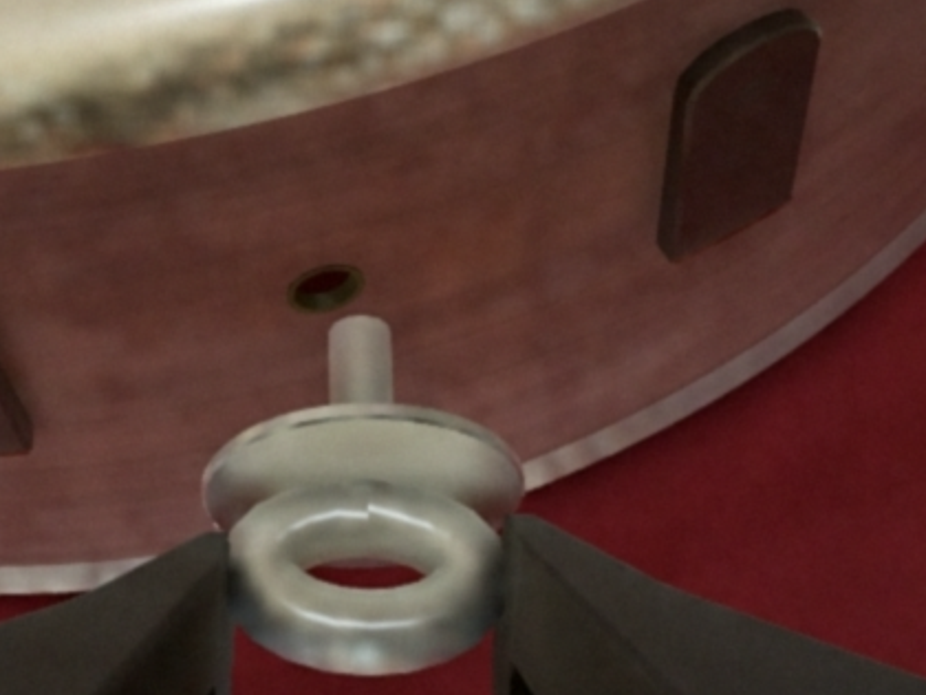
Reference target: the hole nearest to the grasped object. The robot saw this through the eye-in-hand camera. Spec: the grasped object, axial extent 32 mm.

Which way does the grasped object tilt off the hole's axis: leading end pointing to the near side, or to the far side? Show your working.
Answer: If it were straight, the grasped object would be seen about 59° from end-on
It's seen about 57° from end-on
Its rear end leans 59 - 57 = 2° to the near side, so its leading end points to the far side
Final answer: far side
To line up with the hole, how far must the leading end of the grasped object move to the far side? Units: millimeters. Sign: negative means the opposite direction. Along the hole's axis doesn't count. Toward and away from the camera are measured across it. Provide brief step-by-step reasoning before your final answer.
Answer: Leading end at (359, 332), hole at (326, 291)
Gap along the axis ≈ 10.3 mm
Pushed straight in, it lands at (333, 242)
Its miss has a component of 45.0 px to the near side
Scale that way ≈ 5.73 px/mm
Offset = 45.0 / 5.73 = 7.9 mm
Final answer: +7.9
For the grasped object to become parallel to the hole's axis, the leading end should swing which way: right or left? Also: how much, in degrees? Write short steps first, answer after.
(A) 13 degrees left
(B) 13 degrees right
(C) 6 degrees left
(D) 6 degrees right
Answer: Leading end at (359, 332)
30 mm back along its center line: (367, 651)
If it were straight, that would be at (450, 643)
The difference has a component of 81.7 px left
At about 12.62 px/mm, that's 81.7 / 12.62 = 6.5 mm
Its rear end leans asin(6.5 / 30) = 13° that way, so its leading end points right
Final answer: A
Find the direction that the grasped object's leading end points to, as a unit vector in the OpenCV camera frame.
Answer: [-0.03, -0.80, 0.60]
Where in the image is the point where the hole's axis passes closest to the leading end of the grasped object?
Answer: (351, 379)
